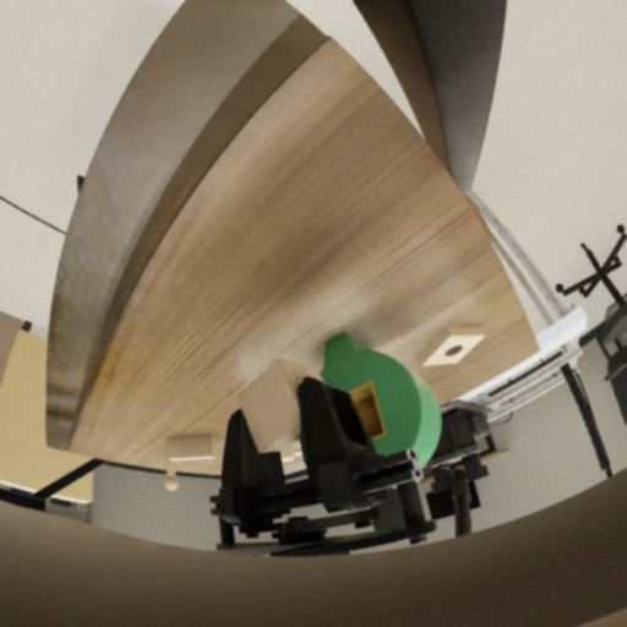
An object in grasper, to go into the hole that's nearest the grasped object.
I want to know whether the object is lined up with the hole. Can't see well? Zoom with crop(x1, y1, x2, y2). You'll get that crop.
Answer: crop(230, 340, 440, 550)
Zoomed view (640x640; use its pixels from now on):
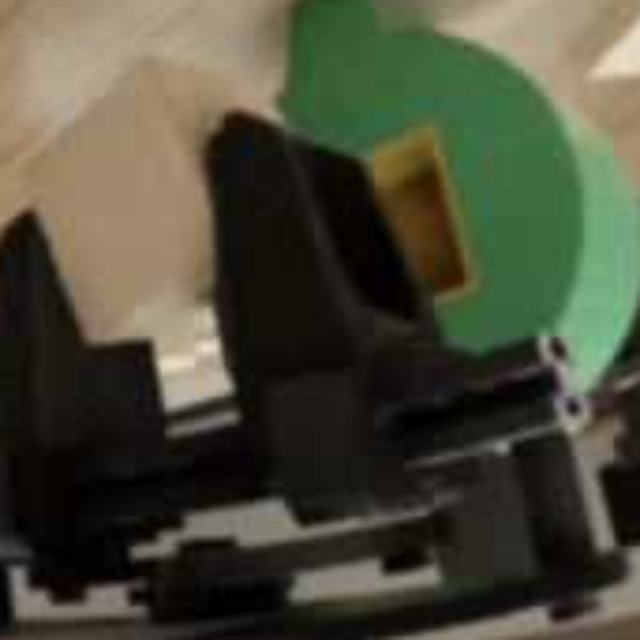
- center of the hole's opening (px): (376, 235)
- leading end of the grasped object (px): (237, 208)
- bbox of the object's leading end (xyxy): [140, 80, 352, 332]
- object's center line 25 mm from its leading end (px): (134, 204)
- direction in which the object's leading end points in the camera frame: [0.57, 0.26, 0.78]
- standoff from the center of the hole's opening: 40.4 mm
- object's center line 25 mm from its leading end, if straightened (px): (128, 176)
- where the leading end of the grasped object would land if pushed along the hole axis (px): (367, 243)
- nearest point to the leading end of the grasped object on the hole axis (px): (247, 200)

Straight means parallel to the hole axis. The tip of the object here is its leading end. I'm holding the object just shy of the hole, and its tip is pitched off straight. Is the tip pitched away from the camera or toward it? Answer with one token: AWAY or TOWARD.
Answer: AWAY

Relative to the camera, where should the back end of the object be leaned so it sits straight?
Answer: Away from the camera

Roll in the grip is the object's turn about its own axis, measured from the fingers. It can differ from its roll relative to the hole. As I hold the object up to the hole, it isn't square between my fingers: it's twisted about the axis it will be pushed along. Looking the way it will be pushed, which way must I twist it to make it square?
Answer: Clockwise

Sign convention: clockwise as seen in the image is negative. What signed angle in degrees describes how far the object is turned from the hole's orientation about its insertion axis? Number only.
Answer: 13

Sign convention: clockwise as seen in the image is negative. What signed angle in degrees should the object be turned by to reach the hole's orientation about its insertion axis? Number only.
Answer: -13

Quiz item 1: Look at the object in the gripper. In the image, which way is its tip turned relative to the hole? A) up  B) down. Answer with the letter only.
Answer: A

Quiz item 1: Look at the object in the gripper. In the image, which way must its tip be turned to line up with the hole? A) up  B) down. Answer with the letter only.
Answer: B

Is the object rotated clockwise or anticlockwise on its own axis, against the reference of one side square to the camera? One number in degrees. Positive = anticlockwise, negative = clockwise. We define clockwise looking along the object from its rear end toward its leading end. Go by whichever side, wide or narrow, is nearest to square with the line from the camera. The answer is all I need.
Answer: 34

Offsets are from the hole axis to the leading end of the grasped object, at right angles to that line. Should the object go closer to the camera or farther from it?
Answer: Closer

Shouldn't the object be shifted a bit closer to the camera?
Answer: Yes
